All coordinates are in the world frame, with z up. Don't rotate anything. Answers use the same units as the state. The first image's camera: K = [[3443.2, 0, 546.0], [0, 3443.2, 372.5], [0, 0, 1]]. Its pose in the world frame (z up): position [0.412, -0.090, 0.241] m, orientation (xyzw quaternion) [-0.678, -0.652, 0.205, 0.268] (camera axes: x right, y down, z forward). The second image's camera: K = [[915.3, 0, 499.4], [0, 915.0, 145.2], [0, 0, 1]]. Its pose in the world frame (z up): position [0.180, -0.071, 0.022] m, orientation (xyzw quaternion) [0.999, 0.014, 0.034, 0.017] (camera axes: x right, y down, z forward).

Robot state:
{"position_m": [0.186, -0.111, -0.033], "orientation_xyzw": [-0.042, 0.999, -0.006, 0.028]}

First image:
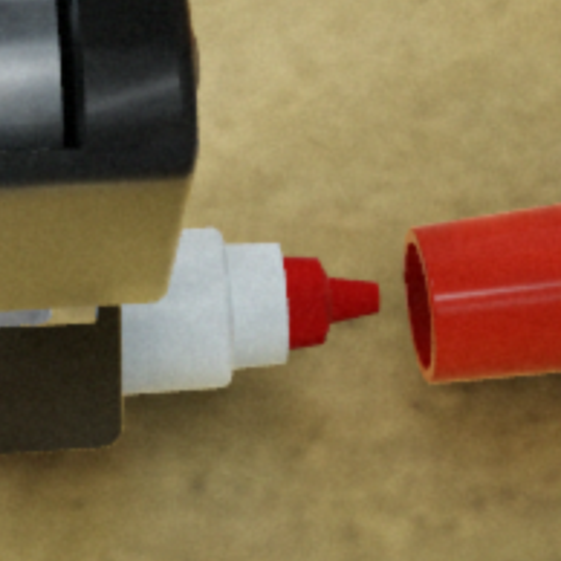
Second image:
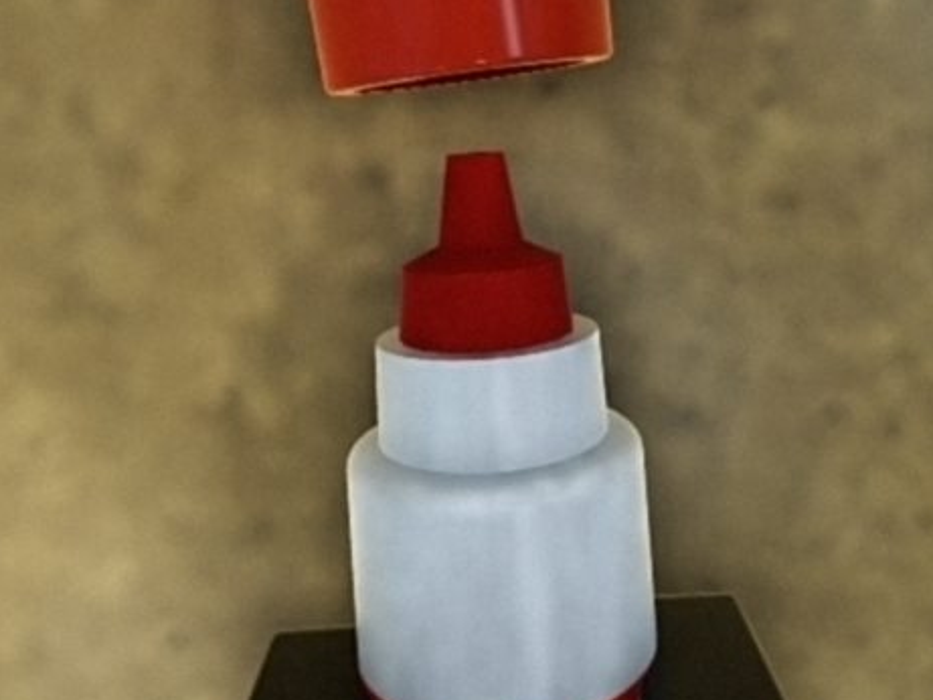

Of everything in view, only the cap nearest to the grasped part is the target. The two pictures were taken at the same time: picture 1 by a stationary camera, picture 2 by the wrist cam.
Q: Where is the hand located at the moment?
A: [0.186, -0.111, -0.033]
